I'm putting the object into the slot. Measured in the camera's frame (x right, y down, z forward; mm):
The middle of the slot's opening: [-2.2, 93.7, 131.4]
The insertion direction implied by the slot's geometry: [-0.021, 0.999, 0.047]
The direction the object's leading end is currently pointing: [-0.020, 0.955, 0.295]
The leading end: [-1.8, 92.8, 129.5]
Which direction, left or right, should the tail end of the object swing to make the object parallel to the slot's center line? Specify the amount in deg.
0 degrees
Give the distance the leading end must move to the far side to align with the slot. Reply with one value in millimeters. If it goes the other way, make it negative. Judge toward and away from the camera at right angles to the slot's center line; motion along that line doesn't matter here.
1.8
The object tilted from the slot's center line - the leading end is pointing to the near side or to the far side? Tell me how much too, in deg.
14 degrees to the far side
